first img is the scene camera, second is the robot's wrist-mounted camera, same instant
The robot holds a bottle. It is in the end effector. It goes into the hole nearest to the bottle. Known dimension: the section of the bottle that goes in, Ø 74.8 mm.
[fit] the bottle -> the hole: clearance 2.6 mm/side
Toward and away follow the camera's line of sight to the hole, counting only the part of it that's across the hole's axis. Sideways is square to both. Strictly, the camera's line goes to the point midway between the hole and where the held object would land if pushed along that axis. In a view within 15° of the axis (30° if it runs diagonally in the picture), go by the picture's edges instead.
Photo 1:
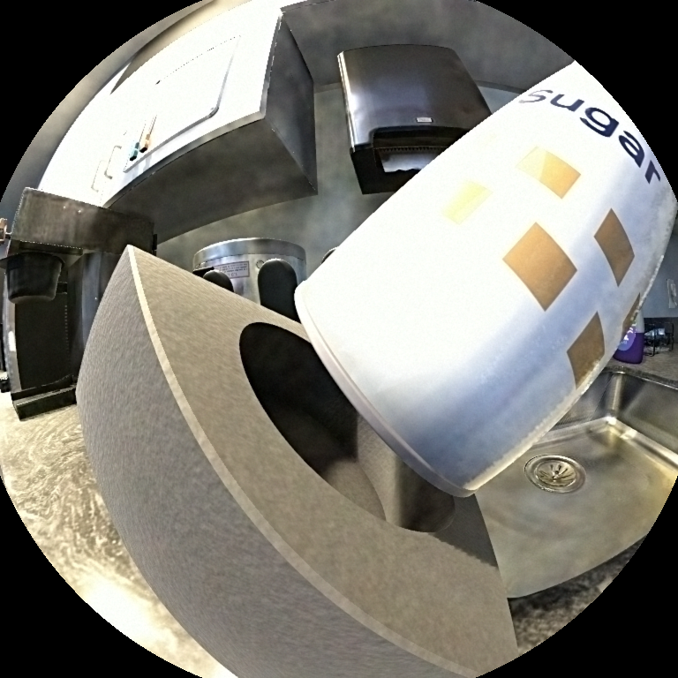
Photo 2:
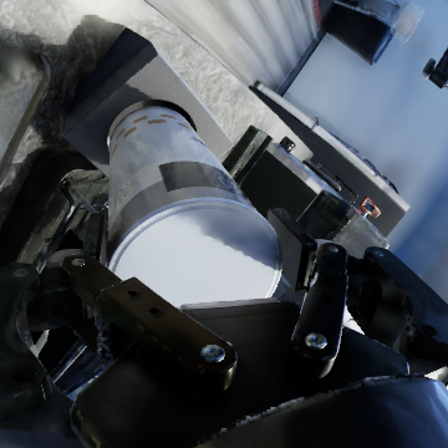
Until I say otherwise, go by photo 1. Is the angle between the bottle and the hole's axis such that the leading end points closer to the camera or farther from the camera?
farther
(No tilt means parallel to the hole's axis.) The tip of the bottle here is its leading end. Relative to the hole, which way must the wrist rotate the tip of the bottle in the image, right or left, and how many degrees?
Right, 6.8 degrees
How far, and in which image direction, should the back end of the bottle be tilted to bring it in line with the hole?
6.8° to the left
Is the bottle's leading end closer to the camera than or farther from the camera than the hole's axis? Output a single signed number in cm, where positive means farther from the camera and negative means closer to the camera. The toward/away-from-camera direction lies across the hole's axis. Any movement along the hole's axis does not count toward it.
0.1
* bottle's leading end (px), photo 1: (396, 380)
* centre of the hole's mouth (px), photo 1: (360, 413)
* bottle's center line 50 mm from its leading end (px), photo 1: (517, 263)
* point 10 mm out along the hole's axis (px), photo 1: (384, 388)
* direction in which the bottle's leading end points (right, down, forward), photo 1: [-0.70, 0.67, 0.25]
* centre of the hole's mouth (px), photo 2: (153, 142)
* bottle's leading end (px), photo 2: (153, 149)
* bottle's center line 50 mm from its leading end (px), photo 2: (160, 170)
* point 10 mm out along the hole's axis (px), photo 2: (154, 147)
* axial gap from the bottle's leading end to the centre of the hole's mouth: 1.4 cm
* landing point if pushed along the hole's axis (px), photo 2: (151, 142)
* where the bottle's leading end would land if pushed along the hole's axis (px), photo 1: (363, 414)
